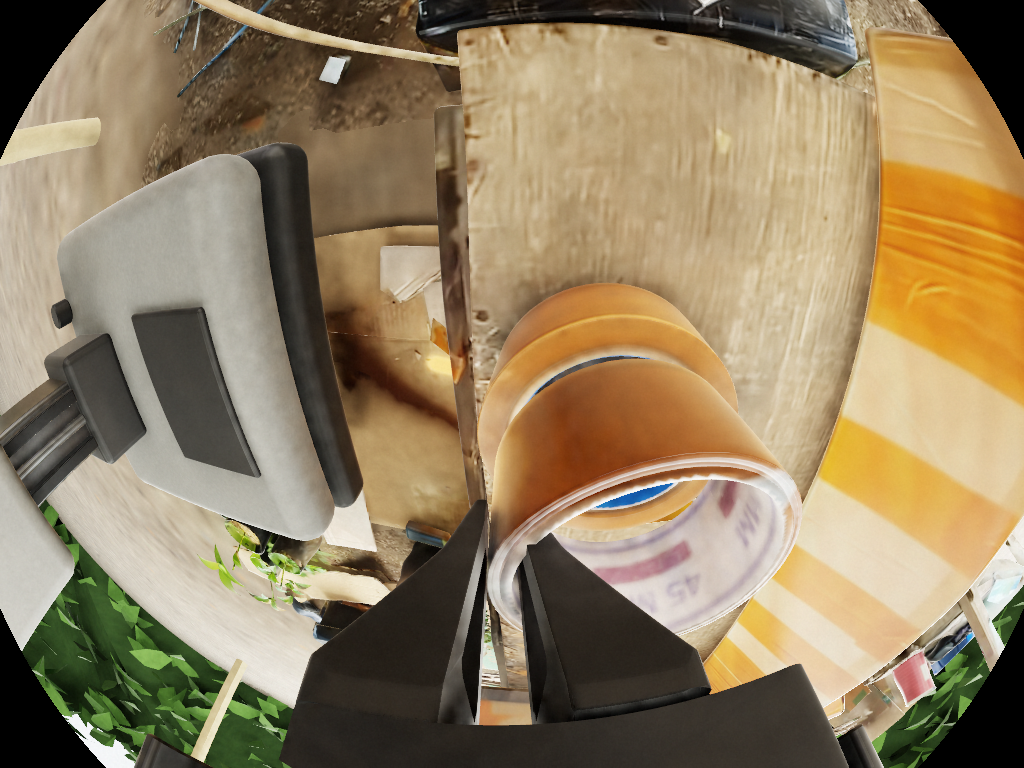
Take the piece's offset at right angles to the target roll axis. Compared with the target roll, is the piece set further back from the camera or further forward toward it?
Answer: Further forward
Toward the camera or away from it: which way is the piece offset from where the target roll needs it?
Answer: Toward
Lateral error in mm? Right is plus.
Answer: 1.1 mm
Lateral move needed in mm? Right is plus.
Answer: -1.1 mm
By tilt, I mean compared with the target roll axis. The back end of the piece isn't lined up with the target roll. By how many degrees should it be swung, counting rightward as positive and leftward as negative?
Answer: -4°
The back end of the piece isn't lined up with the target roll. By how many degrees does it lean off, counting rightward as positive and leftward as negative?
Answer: +4°
